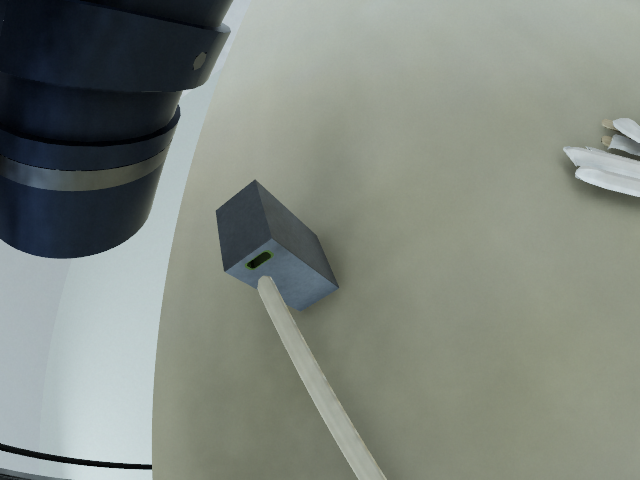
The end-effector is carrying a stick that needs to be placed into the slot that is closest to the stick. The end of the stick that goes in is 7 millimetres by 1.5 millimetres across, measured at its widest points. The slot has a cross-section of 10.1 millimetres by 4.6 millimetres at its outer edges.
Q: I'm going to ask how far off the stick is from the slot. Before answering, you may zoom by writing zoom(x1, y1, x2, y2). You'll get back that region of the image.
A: zoom(180, 200, 350, 370)
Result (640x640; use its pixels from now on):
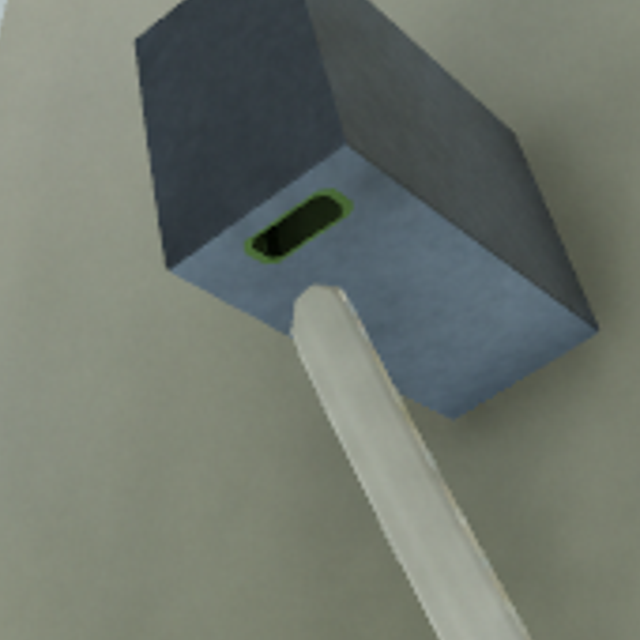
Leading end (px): [308, 294]
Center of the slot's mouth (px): [297, 227]
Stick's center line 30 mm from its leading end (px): [445, 566]
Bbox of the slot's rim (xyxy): [252, 195, 343, 258]
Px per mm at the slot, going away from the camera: 6.2
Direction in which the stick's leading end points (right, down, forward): [-0.46, -0.67, 0.59]
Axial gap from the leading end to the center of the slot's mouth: 10.8 mm
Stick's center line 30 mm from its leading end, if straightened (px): [388, 586]
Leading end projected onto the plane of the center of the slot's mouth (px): [287, 209]
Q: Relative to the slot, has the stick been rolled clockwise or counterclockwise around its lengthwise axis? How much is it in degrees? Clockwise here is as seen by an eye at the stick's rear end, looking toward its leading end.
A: Counterclockwise, 8 degrees
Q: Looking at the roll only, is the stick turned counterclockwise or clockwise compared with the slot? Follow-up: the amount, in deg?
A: Counterclockwise, 8 degrees
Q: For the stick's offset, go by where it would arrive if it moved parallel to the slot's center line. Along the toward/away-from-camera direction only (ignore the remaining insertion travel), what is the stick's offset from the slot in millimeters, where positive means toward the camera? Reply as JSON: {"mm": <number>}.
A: {"mm": 3.2}
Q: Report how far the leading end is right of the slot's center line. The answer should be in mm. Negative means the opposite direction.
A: -0.6
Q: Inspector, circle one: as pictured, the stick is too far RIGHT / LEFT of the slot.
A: Left
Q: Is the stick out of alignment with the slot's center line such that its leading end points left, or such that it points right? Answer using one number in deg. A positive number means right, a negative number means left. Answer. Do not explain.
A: -9
